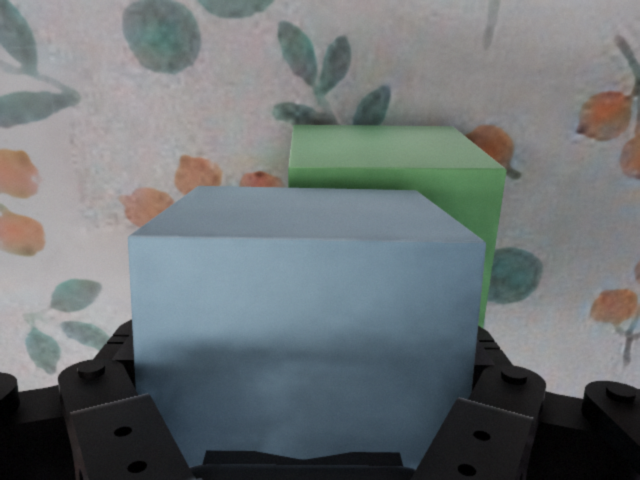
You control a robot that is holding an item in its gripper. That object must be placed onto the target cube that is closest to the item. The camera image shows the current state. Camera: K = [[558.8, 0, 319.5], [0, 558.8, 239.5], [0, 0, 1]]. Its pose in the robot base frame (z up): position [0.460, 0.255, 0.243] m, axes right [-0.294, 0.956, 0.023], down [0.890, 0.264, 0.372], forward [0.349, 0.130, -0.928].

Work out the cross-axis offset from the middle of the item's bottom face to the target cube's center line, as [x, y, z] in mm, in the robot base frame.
[-13.3, 26.3, 0.0]
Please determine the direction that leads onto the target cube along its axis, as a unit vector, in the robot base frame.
[0.00, 0.00, -1.00]
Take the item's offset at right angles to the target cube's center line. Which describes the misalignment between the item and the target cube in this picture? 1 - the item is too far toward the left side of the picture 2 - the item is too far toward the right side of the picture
1
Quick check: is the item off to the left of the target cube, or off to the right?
It's off to the left.
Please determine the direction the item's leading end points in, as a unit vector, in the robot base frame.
[0.13, 0.04, -0.99]
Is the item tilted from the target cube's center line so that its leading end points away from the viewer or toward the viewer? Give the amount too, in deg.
away, 8 deg
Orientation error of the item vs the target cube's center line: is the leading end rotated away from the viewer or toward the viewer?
away
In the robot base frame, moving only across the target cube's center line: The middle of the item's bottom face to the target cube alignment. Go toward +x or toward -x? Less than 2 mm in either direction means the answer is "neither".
-x
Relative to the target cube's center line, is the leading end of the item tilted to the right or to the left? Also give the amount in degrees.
left, 1 deg
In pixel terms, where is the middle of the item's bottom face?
(305, 293)
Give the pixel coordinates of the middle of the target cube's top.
(390, 268)
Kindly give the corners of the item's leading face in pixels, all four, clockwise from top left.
(196, 185), (417, 190), (403, 391), (202, 388)
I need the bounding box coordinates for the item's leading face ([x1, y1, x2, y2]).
[196, 185, 417, 391]
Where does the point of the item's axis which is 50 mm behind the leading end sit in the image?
(304, 361)
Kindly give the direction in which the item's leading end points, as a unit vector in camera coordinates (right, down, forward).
[-0.02, -0.24, 0.97]
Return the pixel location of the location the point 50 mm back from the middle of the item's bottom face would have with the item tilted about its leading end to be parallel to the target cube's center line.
(305, 386)
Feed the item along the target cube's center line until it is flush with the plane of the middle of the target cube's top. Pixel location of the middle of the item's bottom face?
(305, 282)
